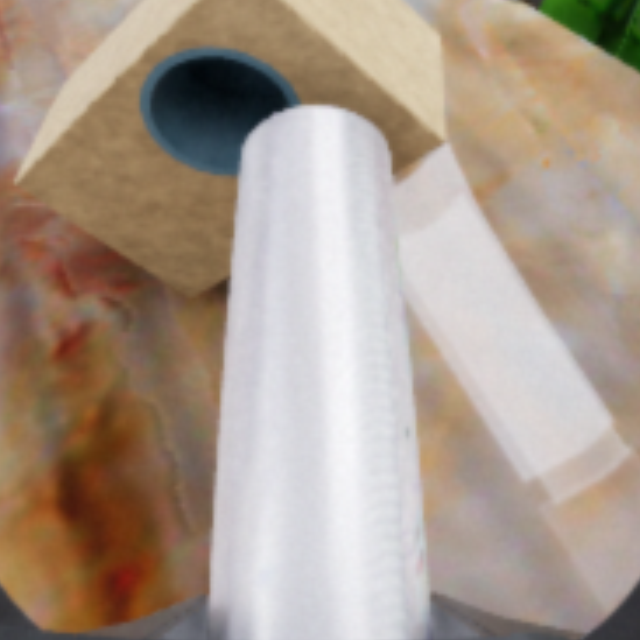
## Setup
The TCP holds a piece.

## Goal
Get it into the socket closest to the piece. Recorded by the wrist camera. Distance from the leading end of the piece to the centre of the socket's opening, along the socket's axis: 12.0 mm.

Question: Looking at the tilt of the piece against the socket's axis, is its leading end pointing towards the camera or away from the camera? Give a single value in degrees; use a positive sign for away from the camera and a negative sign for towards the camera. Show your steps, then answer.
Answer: Leading end at [315, 159]
50 mm back along its center line: [316, 309]
If it were straight, that would be at [296, 306]
The difference has a component of 0.1 px away from the camera
At about 2.53 px/mm, that's 0.1 / 2.53 = 0.0 mm
Its tail end leans asin(0.0 / 50) = 0° that way
Answer: 0

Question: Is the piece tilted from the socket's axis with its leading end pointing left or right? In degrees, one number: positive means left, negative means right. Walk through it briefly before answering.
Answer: Leading end at [315, 159]
50 mm back along its center line: [316, 309]
If it were straight, that would be at [296, 306]
The difference has a component of 20.7 px right
At about 4.27 px/mm, that's 20.7 / 4.27 = 4.8 mm
Its tail end leans asin(4.8 / 50) = 6° that way, so its leading end points left
Answer: 6
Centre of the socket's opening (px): [220, 115]
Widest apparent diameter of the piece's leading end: 148 px
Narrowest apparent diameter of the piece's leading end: 106 px
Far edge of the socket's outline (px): [213, 166]
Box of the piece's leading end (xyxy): [241, 103, 389, 209]
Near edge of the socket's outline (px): [229, 58]
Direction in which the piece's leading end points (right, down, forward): [-0.02, -0.71, 0.71]
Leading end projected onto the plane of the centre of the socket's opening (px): [319, 131]
